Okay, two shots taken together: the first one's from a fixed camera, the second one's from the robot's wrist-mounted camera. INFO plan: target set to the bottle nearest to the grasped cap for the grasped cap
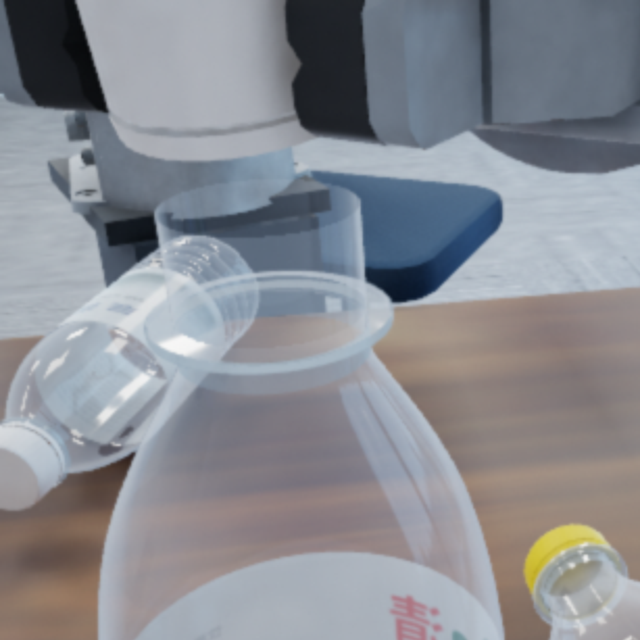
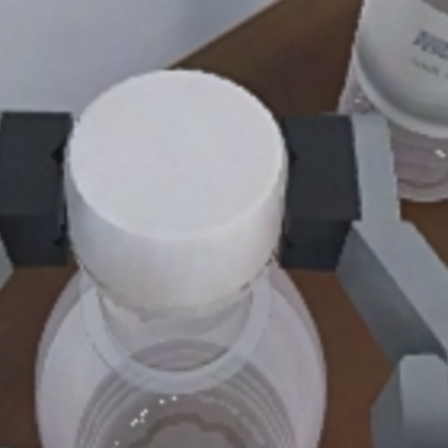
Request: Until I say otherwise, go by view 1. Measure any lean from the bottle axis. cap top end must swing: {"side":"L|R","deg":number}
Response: {"side":"R","deg":7}

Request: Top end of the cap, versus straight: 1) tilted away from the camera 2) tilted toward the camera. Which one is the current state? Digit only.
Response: 2

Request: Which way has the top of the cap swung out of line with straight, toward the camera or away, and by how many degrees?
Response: Toward the camera, 8°

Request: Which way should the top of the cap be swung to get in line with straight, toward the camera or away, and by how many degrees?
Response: Away from the camera, 8°
